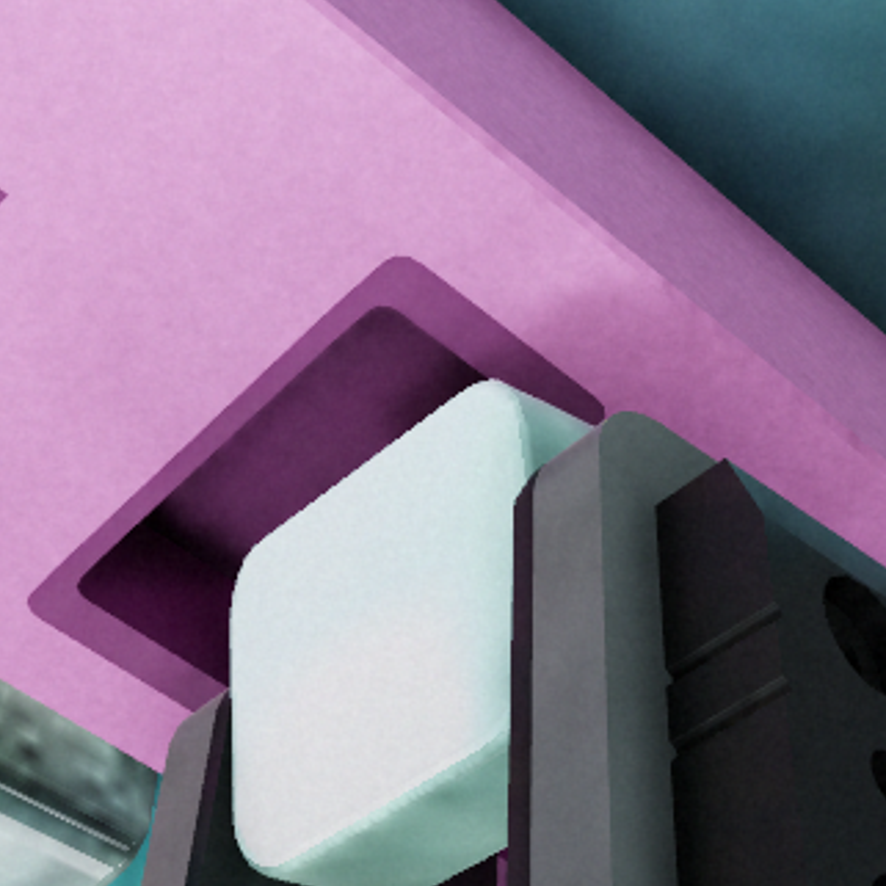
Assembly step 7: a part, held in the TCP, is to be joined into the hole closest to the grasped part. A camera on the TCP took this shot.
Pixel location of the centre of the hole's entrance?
(306, 511)
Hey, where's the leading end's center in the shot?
(416, 496)
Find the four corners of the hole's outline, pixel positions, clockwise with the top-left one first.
(67, 588), (380, 297), (557, 430), (242, 697)
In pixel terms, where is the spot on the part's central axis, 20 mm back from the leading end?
(437, 800)
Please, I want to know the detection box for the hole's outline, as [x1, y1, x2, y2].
[67, 297, 557, 697]
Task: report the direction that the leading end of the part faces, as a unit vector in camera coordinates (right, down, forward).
[-0.08, -0.74, 0.67]
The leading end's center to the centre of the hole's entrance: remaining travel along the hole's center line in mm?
7.7 mm
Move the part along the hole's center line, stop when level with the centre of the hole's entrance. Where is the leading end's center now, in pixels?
(417, 421)
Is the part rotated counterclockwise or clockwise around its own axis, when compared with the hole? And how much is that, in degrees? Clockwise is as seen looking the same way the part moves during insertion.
Counterclockwise, 2°
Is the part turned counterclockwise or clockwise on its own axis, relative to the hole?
Counterclockwise
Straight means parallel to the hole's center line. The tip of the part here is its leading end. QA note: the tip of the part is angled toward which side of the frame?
Left
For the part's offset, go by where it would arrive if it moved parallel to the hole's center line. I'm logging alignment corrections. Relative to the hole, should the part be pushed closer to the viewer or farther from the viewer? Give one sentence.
It should be pushed farther from the viewer.
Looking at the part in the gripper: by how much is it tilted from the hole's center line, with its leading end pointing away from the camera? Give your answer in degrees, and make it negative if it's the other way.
-16
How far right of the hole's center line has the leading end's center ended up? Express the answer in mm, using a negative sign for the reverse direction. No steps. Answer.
7.1
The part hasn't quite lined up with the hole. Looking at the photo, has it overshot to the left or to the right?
It has overshot to the right.
